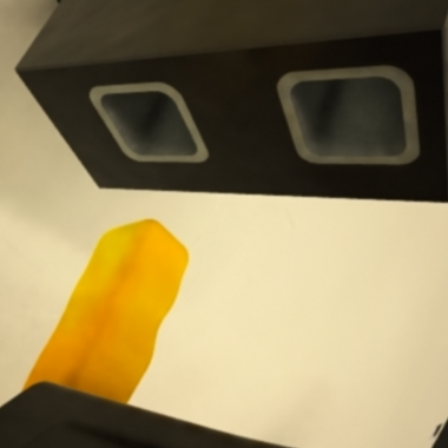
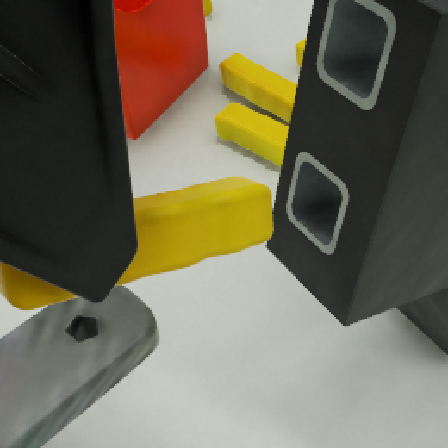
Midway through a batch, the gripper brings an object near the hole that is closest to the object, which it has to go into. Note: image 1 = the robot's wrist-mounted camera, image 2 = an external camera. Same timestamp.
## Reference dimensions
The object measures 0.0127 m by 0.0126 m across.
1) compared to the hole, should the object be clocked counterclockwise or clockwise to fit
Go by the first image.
clockwise

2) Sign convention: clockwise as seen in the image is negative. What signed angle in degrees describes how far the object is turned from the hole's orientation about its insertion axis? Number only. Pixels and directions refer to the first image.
20.7

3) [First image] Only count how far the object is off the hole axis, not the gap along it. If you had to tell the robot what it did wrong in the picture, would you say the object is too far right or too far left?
I'd say it's too far right.

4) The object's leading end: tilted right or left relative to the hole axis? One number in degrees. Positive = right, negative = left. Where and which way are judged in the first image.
+0.4

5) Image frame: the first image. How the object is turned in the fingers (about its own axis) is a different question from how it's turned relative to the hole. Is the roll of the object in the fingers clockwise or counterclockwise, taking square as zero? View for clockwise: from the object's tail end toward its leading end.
counterclockwise

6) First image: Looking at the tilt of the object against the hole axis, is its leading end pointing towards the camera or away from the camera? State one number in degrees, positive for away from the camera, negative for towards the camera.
+0.1
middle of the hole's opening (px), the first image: (149, 125)
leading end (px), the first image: (153, 235)
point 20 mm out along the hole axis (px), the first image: (103, 212)
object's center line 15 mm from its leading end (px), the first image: (117, 311)
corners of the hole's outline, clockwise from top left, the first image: (95, 94), (169, 89), (201, 155), (132, 155)
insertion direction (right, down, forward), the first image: [0.37, -0.84, 0.40]
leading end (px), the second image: (261, 206)
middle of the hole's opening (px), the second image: (315, 203)
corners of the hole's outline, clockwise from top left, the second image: (302, 156), (344, 191), (328, 249), (289, 213)
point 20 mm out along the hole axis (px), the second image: (242, 222)
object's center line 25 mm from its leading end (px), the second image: (150, 234)
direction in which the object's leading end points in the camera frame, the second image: [0.82, -0.29, 0.49]
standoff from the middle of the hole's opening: 20.1 mm
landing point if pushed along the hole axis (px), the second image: (337, 187)
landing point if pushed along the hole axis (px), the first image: (195, 146)

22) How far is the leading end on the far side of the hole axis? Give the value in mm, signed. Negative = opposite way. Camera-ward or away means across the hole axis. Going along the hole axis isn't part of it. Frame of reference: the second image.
-8.9

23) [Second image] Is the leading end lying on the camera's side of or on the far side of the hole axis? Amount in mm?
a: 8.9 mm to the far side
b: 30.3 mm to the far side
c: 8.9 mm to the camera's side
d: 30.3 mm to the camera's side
c
